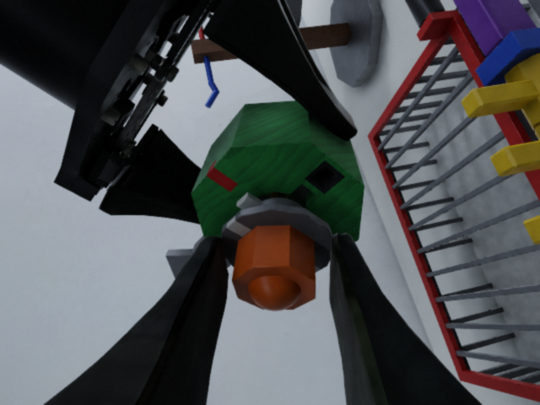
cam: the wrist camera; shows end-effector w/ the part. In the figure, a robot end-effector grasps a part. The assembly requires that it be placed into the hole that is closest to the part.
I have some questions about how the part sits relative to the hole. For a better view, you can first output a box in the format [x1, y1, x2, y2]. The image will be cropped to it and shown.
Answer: [160, 120, 380, 340]
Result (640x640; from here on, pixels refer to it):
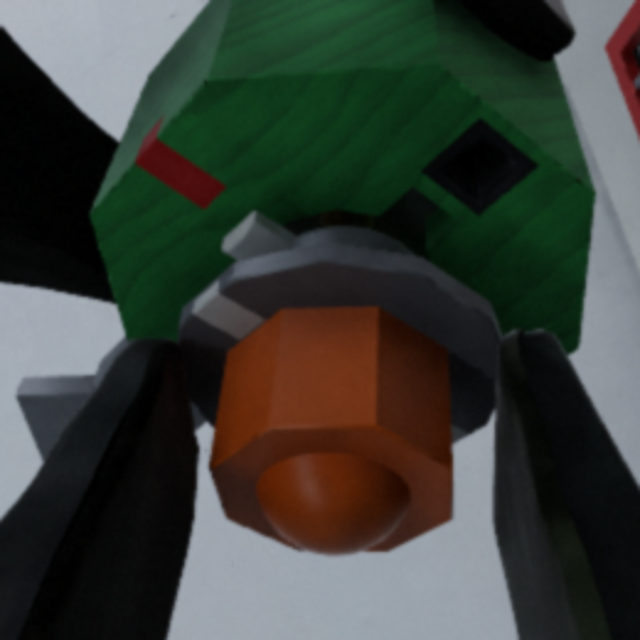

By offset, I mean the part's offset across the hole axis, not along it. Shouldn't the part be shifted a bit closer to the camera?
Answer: No

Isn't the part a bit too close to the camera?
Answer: Yes

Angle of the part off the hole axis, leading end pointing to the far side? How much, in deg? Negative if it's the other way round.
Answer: -7.0

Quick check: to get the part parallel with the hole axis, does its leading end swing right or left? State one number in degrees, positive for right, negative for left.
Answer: -0.4

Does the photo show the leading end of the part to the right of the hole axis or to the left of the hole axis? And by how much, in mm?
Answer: 0 mm

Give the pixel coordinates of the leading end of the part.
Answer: [345, 282]

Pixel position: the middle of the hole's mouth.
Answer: [344, 284]

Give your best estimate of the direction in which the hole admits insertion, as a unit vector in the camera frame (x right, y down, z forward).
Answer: [0.05, -0.61, 0.79]

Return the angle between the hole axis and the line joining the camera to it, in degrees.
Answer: 40.1

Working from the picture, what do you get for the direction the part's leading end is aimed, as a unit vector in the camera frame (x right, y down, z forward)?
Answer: [0.06, -0.70, 0.71]

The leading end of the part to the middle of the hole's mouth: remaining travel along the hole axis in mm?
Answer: 4 mm

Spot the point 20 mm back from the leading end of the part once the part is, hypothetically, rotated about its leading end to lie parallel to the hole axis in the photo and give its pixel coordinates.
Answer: [340, 392]

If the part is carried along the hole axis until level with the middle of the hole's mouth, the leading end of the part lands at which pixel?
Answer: [346, 266]

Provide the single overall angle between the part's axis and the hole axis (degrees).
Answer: 7.1
